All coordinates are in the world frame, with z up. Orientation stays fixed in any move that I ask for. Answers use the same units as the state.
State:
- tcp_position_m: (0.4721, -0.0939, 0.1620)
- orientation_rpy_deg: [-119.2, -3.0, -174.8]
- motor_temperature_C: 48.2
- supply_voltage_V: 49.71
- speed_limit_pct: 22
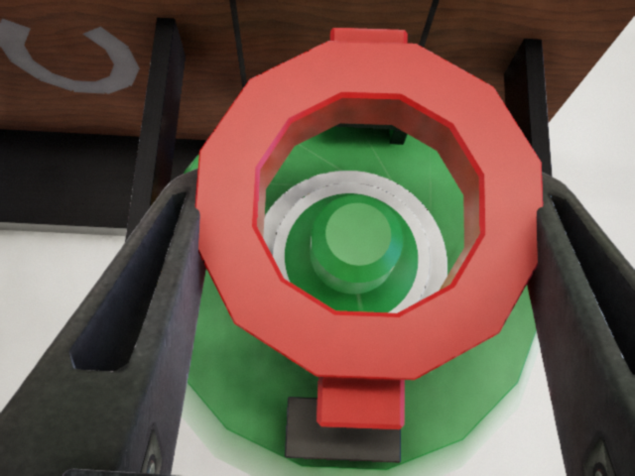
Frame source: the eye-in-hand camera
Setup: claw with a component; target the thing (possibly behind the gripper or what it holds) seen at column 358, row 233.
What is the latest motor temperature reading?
48.2 C
